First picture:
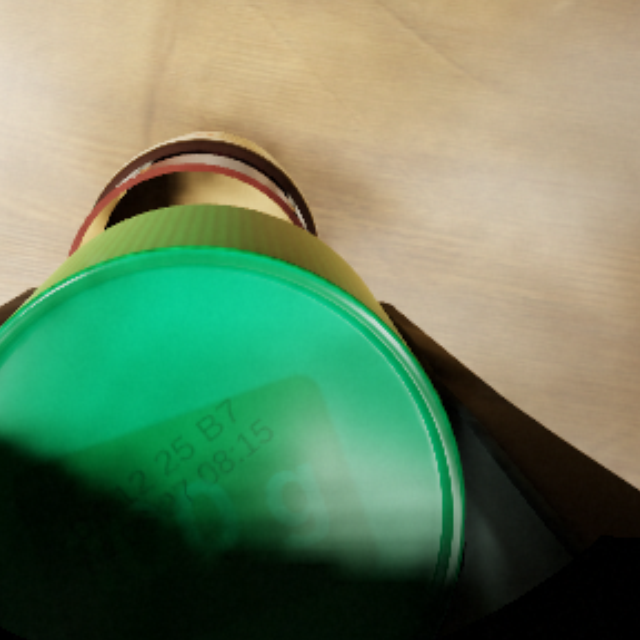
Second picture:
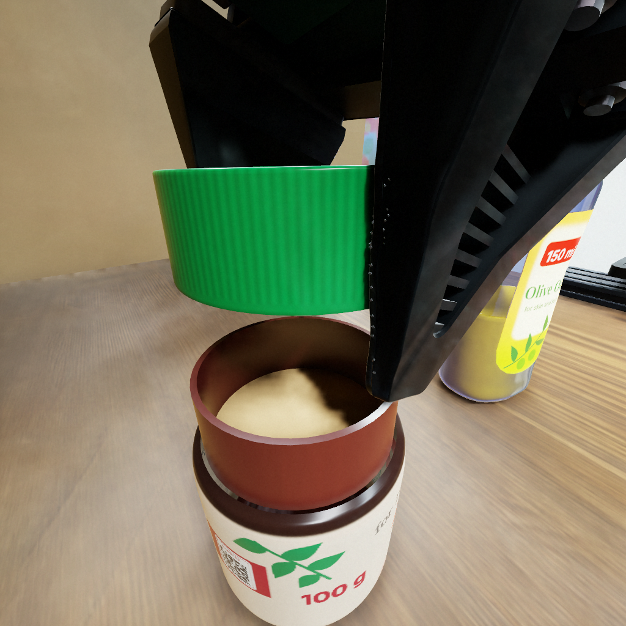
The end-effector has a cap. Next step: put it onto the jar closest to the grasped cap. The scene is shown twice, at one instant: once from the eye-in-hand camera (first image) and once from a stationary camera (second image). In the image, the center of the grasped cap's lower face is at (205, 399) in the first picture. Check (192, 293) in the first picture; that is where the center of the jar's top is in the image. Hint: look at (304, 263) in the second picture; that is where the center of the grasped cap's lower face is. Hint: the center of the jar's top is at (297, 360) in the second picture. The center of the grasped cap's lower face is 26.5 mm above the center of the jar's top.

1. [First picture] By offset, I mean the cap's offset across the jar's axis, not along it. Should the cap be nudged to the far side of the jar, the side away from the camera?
No
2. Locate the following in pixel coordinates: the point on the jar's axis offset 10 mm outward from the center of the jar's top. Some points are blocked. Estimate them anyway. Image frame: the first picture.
(188, 312)
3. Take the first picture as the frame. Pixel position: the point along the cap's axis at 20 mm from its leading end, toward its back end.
(197, 493)
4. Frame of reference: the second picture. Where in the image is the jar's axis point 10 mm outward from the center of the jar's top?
(295, 330)
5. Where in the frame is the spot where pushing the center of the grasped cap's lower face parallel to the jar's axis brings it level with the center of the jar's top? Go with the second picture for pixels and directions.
(306, 344)
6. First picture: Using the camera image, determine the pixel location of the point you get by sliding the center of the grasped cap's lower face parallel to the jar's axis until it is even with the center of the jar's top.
(213, 329)
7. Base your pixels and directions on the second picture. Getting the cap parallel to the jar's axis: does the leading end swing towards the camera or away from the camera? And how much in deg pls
Away, 0.6 degrees
